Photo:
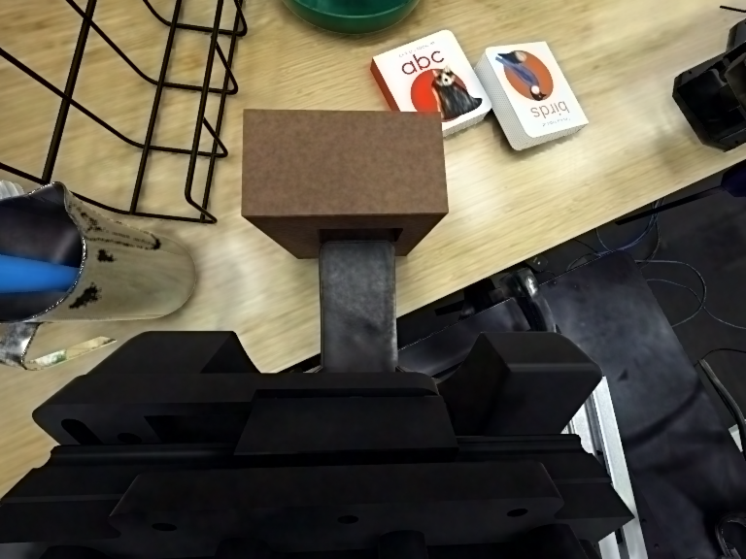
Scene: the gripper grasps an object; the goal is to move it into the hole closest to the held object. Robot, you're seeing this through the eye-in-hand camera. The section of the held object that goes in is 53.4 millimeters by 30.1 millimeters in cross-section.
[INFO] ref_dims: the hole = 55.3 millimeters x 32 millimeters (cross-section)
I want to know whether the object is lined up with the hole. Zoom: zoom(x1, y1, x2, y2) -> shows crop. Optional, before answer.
zoom(270, 180, 480, 390)
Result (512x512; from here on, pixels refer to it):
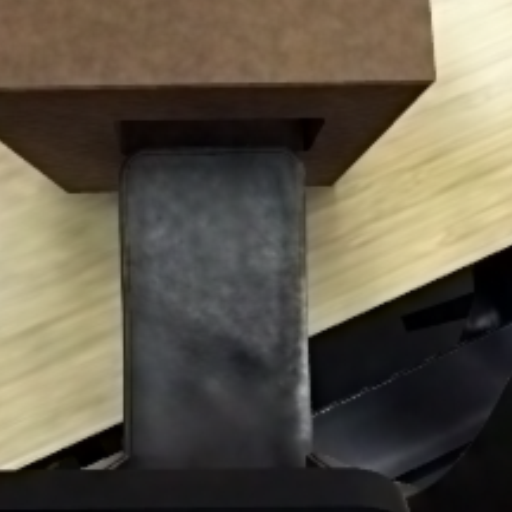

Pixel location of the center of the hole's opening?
x=216, y=138

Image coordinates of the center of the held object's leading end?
x=209, y=158

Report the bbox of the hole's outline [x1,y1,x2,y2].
[113, 118, 325, 155]

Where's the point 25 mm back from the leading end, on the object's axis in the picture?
x=211, y=241

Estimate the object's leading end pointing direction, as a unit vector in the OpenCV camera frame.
[-0.04, -0.99, 0.16]

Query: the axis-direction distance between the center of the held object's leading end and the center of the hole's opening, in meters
0.0016 m

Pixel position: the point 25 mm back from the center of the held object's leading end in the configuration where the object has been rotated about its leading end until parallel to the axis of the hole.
x=212, y=241

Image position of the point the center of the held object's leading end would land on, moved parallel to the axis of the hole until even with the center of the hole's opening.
x=209, y=153

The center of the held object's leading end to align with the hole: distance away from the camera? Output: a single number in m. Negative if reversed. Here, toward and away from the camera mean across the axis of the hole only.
-0.0152

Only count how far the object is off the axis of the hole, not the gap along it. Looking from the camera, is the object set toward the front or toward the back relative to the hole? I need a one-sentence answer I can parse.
It is set toward the back.

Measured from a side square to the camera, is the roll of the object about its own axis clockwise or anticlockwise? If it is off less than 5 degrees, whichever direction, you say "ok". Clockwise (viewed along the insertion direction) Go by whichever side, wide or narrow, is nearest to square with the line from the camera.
ok

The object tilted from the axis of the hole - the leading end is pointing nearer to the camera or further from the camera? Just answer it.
Further

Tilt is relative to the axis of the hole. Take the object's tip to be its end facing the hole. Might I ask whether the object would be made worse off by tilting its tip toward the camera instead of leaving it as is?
No

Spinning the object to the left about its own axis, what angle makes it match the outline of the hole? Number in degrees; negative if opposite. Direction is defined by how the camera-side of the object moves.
0
